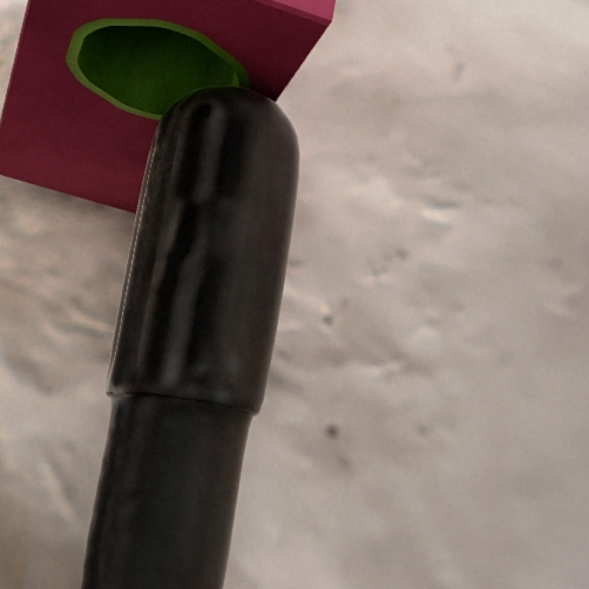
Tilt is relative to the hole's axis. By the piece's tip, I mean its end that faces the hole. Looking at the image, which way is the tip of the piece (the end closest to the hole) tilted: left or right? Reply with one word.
left
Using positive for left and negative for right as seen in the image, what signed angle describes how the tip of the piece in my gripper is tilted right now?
3°
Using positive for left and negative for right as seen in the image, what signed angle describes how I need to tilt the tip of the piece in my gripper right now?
-3°
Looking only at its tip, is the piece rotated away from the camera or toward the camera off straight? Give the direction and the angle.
Toward the camera, 9°
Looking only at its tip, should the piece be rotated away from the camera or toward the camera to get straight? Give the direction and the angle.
Away from the camera, 9°
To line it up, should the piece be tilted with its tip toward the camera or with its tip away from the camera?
Tilt it 9° with its tip away from the camera.
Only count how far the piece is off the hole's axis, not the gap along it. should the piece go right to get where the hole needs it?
no
